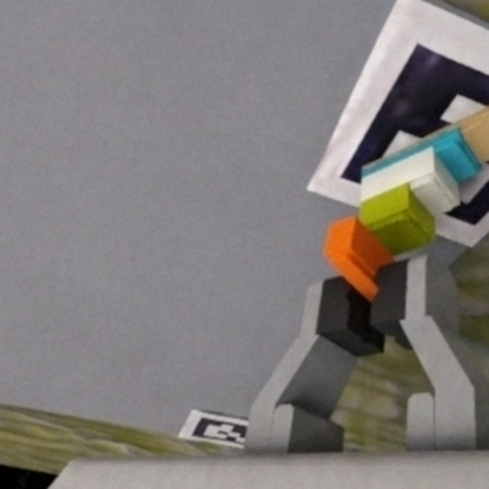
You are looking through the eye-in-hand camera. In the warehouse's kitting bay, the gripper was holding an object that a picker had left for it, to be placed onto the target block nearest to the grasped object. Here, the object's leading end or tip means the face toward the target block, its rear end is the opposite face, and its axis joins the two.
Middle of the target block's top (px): (397, 238)
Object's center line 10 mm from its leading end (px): (371, 286)
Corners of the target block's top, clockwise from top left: (363, 233), (407, 216), (432, 244), (389, 259)
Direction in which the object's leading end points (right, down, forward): [0.15, -0.80, 0.59]

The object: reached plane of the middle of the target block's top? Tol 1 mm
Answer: No
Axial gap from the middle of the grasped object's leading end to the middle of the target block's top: 7 mm
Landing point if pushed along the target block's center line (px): (376, 234)
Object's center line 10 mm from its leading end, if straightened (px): (374, 286)

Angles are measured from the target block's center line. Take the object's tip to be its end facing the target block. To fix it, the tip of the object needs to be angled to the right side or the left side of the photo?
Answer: It needs to be angled to the left side.

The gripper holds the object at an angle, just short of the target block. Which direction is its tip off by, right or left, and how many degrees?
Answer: Right, 5 degrees

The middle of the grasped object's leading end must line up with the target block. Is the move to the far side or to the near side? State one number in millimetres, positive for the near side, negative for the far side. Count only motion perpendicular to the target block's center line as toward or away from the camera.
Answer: -2

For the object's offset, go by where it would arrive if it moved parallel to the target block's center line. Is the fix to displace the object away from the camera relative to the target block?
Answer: Yes

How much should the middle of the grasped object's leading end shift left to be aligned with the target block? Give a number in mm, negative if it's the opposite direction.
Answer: -6
